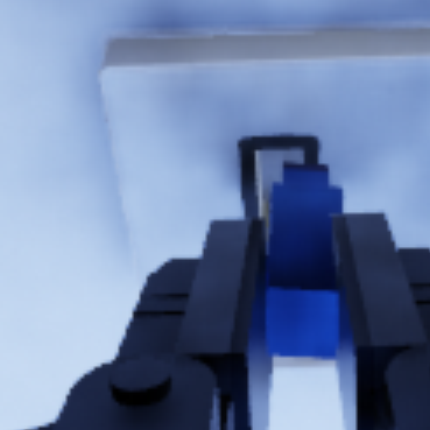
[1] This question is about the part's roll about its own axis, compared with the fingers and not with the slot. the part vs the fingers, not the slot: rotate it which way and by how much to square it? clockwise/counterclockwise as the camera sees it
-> counterclockwise, 6.2°

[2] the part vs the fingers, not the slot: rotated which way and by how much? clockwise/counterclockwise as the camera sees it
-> clockwise, 6.2°

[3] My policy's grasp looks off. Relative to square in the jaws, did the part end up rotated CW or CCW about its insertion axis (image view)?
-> CW

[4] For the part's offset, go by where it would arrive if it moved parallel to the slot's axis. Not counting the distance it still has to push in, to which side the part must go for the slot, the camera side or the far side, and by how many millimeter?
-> To the far side, 2 mm.

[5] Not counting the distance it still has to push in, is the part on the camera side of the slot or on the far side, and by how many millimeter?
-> On the camera side, 2 mm.

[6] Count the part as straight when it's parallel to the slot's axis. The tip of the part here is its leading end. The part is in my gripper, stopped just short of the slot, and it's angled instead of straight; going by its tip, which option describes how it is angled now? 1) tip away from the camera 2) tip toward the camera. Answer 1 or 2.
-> 1

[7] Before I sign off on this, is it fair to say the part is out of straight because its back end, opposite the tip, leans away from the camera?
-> No

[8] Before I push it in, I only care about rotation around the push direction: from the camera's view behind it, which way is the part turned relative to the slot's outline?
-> Clockwise

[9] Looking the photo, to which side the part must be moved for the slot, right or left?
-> Left
